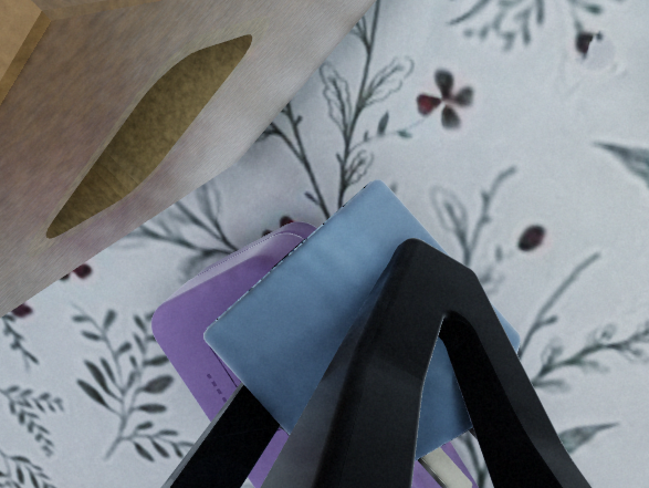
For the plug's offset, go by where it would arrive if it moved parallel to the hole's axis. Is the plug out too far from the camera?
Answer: Yes

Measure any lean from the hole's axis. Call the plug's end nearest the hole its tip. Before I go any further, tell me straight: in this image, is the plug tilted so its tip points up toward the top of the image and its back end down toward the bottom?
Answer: Yes
